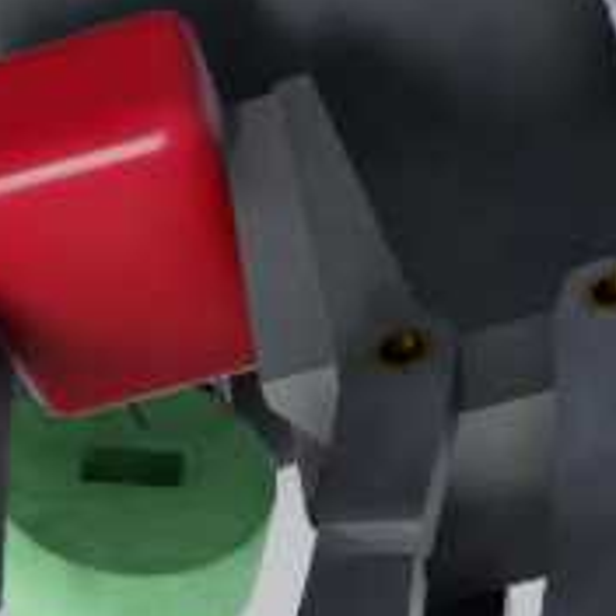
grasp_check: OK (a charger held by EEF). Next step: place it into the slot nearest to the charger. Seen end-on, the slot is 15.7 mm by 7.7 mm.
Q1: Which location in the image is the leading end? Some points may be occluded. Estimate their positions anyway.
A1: [185, 404]
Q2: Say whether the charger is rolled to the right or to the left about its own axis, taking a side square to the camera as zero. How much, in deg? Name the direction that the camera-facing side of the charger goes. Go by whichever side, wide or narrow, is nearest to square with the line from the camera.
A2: left, 16°
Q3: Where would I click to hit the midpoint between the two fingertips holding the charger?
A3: [113, 215]
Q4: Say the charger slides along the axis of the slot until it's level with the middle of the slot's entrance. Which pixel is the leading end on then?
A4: [176, 458]
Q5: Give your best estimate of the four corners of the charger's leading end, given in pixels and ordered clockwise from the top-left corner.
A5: [138, 399], [229, 376], [233, 409], [141, 433]
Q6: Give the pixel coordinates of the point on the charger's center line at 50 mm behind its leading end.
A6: [69, 177]
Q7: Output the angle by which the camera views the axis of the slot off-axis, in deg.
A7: 46°
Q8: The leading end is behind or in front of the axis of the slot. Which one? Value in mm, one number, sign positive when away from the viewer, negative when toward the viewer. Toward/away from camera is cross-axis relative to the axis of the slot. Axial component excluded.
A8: 3.3
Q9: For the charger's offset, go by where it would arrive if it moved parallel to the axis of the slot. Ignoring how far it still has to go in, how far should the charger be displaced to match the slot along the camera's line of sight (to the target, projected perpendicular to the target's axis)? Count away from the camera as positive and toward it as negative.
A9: -3.3 mm
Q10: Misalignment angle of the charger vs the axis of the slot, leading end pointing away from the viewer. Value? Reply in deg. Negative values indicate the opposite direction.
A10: 15
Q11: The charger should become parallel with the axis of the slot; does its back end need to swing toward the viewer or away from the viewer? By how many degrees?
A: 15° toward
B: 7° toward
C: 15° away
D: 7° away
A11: C
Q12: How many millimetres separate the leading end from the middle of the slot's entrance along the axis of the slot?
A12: 11.2 mm
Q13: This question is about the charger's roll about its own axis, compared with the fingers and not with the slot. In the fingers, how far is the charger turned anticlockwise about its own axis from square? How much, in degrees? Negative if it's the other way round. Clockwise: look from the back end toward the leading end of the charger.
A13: -2
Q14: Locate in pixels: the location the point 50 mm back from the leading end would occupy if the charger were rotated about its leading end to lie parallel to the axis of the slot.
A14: [235, 114]
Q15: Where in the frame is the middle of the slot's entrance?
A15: [132, 466]
